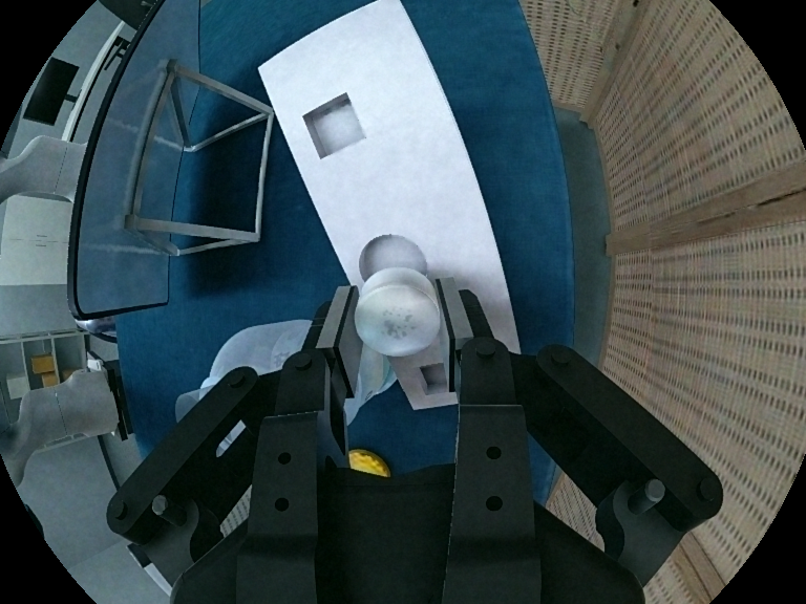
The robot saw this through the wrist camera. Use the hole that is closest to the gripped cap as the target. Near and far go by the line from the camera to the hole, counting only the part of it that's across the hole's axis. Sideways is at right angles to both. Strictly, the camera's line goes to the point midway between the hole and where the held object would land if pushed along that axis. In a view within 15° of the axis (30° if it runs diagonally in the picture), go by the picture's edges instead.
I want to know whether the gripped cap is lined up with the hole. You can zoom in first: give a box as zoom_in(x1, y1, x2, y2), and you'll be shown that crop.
zoom_in(320, 200, 500, 380)
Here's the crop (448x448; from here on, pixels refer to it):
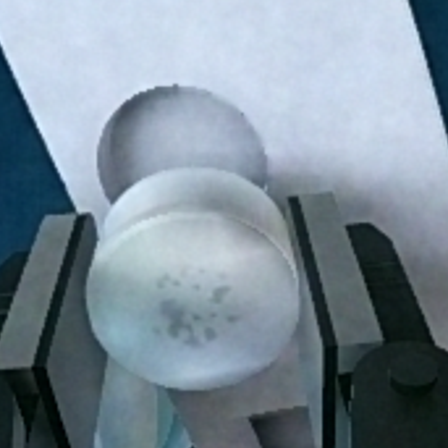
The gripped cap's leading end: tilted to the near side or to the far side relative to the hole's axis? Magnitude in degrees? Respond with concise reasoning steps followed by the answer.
Leading end at (195, 256)
10 mm back along its center line: (193, 289)
If it were straight, that would be at (181, 289)
The difference has a component of 4.0 px to the near side
At about 5.86 px/mm, that's 4.0 / 5.86 = 0.7 mm
Its rear end leans asin(0.7 / 10) = 4° that way, so its leading end points to the far side
Final answer: 4 deg to the far side
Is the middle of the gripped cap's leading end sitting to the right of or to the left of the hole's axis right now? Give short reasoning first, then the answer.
Leading end at (195, 256), hole at (180, 169)
Gap along the axis ≈ 25.7 mm
Pushed straight in, it lands at (221, 190)
Its miss has a component of 45.4 px right
Scale that way ≈ 5.42 px/mm
Offset = 45.4 / 5.42 = 8.4 mm
Final answer: Right
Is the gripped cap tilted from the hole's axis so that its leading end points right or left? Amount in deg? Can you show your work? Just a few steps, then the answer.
Leading end at (195, 256)
10 mm back along its center line: (193, 289)
If it were straight, that would be at (181, 289)
The difference has a component of 10.7 px right
At about 7.0 px/mm, that's 10.7 / 7.0 = 1.5 mm
Its rear end leans asin(1.5 / 10) = 9° that way, so its leading end points left
Final answer: 9 deg left
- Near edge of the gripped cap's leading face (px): (234, 173)
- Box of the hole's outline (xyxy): [97, 85, 267, 247]
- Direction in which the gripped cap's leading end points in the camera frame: [0.01, -0.48, 0.88]
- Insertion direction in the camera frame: [0.17, -0.47, 0.86]
